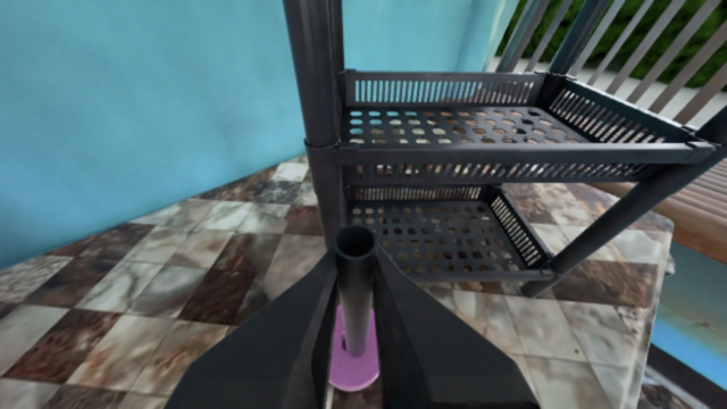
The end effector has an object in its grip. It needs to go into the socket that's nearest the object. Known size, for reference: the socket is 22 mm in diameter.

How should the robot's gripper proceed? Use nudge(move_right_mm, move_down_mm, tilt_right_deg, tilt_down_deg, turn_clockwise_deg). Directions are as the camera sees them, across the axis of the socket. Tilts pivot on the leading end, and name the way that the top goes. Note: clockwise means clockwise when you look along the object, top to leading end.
nudge(-5.4, -12.7, 0, 1, 0)

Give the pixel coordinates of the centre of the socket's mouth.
x=351, y=339

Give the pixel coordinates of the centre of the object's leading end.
x=356, y=345

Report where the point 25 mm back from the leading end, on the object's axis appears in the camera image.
x=356, y=335

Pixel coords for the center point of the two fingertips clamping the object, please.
x=356, y=252

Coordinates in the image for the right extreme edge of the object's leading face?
x=367, y=345

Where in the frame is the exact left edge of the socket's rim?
x=340, y=339

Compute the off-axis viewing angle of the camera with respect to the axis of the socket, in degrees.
14.3

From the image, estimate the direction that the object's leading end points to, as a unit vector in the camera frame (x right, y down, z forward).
[-0.02, 0.73, 0.69]

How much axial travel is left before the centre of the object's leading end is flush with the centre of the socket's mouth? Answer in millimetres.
Hard to tell when looking along the axis: roughly 10 to 37 mm. A side view would help.

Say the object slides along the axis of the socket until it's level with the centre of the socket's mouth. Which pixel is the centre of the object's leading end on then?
x=356, y=354
